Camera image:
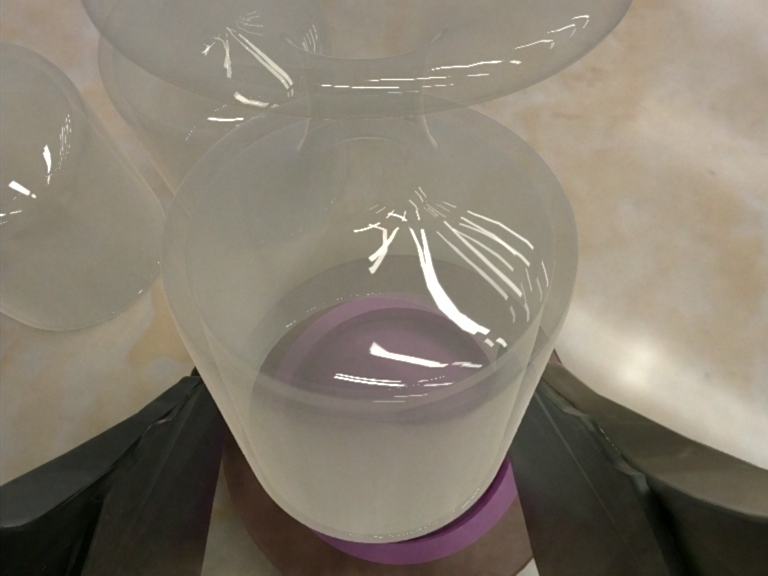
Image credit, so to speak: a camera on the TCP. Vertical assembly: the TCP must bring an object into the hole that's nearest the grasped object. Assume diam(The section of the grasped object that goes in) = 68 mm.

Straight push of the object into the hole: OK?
No. Tilt the object's top 15.6 degrees down in the image, pivoting on its lower end. Move the object 6.5 mm right. Then guide it straight in.
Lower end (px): (376, 402)
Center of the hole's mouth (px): (399, 417)
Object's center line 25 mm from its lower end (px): (374, 353)
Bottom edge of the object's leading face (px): (375, 543)
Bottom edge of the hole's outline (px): (400, 544)
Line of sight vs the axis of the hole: 8.1 degrees
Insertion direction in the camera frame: [0.00, 0.35, 0.94]
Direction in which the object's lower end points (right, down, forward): [0.00, 0.59, 0.81]
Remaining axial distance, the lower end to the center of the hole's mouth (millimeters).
Can't tell exactly from nearly end-on: probably 12 to 31 mm. A look from the side would settle it.
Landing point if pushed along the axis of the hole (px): (377, 417)
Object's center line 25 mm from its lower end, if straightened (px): (375, 382)
